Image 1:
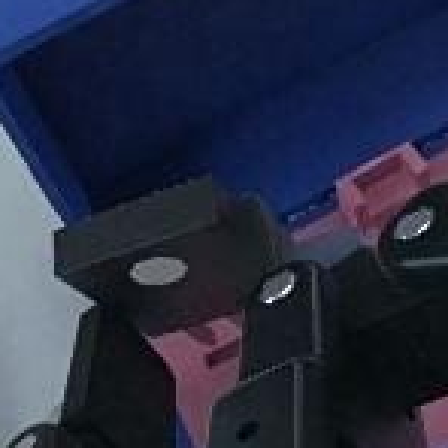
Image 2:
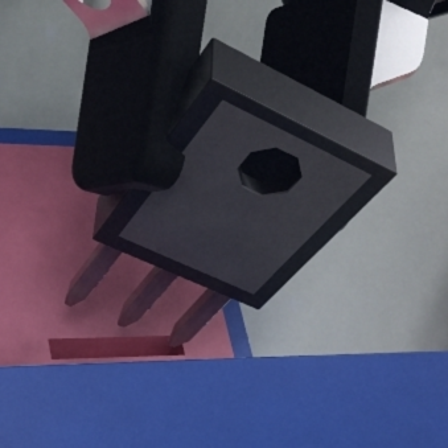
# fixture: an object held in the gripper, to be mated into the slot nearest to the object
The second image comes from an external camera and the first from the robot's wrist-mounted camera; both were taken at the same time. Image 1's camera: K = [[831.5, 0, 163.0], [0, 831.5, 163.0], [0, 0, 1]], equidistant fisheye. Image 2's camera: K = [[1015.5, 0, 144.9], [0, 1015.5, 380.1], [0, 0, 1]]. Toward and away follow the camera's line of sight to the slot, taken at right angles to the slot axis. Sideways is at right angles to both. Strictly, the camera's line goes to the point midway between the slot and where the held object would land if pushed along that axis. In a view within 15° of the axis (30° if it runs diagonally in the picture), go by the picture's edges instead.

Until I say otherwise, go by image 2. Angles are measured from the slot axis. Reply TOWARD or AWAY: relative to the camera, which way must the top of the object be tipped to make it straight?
TOWARD

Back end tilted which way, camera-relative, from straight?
Away from the camera.

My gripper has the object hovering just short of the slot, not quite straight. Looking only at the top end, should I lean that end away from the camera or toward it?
Toward the camera.

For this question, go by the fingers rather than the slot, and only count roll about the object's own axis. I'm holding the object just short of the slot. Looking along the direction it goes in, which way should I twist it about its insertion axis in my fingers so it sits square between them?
Counterclockwise

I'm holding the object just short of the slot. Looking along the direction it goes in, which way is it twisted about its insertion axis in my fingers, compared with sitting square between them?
Clockwise

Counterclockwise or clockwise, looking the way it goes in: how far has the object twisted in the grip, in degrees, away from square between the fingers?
clockwise, 16 degrees

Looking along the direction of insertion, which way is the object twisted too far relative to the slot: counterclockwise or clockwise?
clockwise

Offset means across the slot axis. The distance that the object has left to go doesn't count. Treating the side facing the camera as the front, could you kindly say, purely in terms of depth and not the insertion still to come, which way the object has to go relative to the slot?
Toward the front

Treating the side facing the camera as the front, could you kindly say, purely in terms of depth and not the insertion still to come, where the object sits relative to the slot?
Behind it

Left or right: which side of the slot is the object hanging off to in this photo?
left

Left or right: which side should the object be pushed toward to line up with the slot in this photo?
right

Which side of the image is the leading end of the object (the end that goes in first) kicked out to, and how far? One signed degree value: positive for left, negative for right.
7°

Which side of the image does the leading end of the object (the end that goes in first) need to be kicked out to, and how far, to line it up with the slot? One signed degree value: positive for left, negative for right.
-7°
